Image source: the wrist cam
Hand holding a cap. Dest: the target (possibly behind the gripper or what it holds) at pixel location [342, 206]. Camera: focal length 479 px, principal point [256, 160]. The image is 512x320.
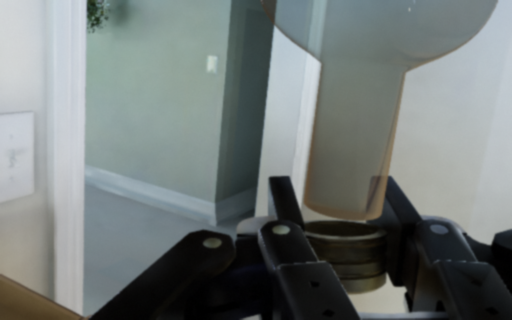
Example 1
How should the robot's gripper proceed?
Swing the cap's tail end 7.1° left and 9.0° away from the camera, pivoting on its leading end. Shift the cap 1 mm away from the camera. Then push it straight on.
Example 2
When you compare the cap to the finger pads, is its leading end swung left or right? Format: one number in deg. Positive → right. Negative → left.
0.3
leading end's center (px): [338, 228]
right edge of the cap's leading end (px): [387, 230]
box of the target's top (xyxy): [303, 193, 381, 220]
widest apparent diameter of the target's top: 79 px
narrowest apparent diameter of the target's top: 24 px
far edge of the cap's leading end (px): [340, 219]
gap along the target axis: 7 mm
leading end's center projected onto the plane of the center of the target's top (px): [341, 206]
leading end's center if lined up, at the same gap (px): [338, 227]
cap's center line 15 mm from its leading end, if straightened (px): [332, 270]
